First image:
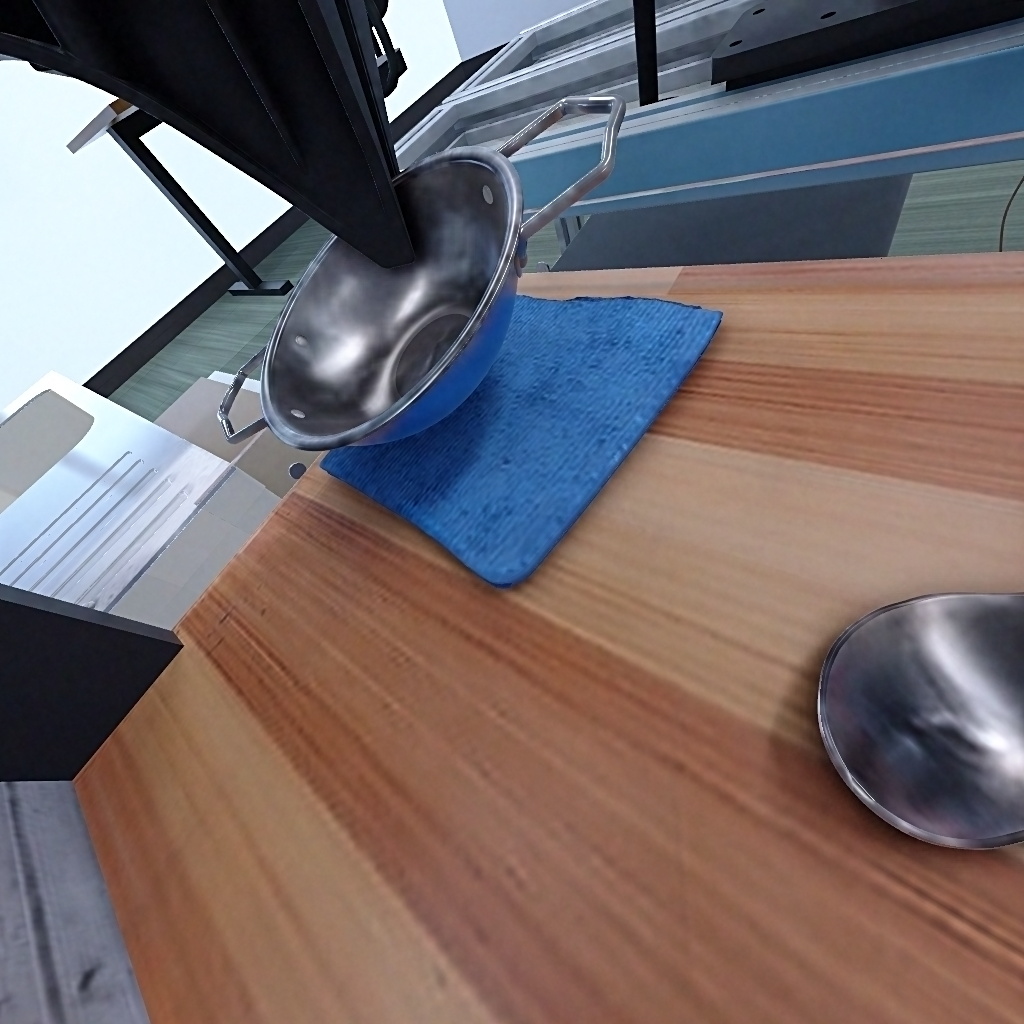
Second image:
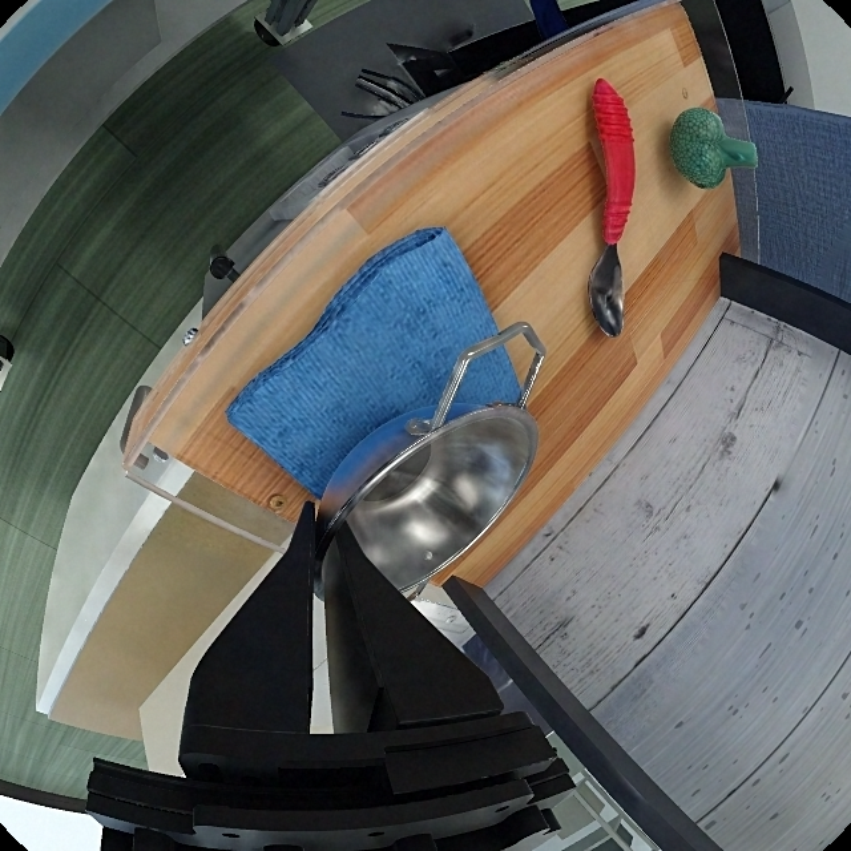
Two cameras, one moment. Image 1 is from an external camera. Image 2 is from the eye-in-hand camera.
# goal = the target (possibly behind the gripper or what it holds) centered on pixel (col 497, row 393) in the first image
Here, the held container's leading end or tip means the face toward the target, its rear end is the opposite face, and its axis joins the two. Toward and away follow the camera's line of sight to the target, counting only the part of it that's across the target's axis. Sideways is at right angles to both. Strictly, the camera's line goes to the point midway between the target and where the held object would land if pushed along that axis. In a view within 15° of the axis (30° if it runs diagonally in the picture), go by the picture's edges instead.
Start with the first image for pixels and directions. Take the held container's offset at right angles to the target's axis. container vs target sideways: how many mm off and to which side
12.9 mm, left
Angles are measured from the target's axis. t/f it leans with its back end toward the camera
true
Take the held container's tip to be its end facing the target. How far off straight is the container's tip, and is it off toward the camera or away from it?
6.4°, away from the camera
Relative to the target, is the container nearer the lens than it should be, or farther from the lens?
Farther
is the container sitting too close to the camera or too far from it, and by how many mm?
too far from the camera, 14.9 mm
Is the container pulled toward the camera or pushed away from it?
pushed
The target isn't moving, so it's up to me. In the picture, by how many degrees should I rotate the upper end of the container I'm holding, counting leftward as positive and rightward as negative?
-12.7°
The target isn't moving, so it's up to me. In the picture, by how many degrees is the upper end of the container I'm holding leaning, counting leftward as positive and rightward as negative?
12.7°
